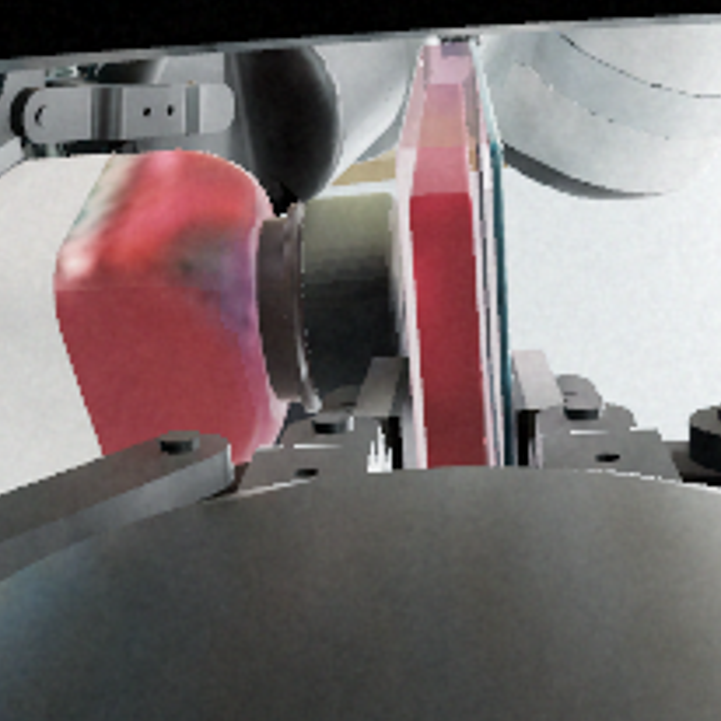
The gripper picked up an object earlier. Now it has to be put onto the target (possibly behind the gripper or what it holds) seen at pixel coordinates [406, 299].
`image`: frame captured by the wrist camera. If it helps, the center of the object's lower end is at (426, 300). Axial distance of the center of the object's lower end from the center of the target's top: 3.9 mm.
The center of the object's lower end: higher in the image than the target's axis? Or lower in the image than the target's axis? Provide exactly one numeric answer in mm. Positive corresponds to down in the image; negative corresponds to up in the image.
0.3

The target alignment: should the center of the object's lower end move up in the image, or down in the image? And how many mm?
up, 0.3 mm

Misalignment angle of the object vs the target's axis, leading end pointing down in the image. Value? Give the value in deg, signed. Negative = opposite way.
-1.3

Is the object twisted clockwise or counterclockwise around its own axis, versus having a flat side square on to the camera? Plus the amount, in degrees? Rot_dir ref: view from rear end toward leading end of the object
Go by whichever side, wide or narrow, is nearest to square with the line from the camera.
counterclockwise, 19.7°
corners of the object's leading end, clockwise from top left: (420, 44), (441, 370), (434, 688), (394, 152)
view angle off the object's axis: 87.7°
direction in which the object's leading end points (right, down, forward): [-1.00, 0.06, 0.05]
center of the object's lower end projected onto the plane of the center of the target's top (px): (406, 301)
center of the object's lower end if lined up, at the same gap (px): (426, 298)
